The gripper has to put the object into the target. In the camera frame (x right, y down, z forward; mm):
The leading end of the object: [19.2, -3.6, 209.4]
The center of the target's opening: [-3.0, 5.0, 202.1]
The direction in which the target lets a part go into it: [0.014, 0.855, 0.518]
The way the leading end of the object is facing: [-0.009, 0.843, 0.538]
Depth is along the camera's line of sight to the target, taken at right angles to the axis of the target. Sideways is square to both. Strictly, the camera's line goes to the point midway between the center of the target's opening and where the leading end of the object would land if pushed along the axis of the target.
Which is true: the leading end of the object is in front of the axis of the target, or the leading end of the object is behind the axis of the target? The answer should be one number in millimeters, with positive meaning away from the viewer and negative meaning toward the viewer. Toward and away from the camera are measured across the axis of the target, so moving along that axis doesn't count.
12
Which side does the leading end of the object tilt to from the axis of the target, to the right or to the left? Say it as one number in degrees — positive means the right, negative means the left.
-1
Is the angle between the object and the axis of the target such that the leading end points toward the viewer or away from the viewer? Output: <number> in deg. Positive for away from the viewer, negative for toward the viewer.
1
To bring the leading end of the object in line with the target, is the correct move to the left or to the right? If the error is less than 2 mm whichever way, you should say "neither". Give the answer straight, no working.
left
